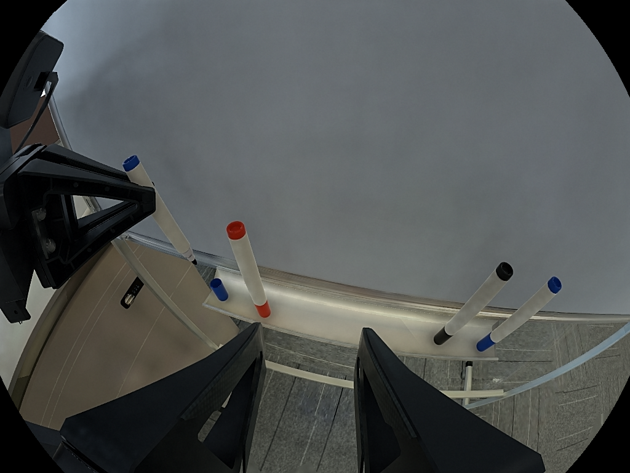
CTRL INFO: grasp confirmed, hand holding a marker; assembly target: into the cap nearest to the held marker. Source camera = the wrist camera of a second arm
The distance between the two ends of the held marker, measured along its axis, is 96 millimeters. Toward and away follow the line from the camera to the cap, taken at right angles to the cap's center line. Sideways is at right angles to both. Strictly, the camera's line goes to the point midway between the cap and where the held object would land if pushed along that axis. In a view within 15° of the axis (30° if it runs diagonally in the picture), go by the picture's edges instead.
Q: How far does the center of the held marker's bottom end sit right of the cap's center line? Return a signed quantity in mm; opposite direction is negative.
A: -5.7
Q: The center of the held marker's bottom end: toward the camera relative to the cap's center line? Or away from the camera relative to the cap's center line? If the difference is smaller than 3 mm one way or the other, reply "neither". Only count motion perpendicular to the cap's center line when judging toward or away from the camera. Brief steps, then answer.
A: Leading end at (196, 264), cap at (215, 283)
Gap along the axis ≈ 22.7 mm
Pushed straight in, it lands at (206, 280)
Its miss has a component of 7.3 px away from the camera
Scale that way ≈ 0.91 px/mm
Offset = 7.3 / 0.91 = 8.0 mm
Answer: Away
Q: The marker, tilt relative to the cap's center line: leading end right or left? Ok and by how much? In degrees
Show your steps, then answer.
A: Leading end at (196, 264)
50 mm back along its center line: (163, 218)
If it were straight, that would be at (169, 216)
The difference has a component of 6.3 px left
At about 1.49 px/mm, that's 6.3 / 1.49 = 4.2 mm
Its upper end leans asin(4.2 / 50) = 5° that way, so its leading end points right
Answer: Right, 5°
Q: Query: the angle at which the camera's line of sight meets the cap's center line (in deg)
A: 39°
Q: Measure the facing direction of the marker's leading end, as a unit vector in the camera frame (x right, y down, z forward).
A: [0.11, 0.67, 0.74]
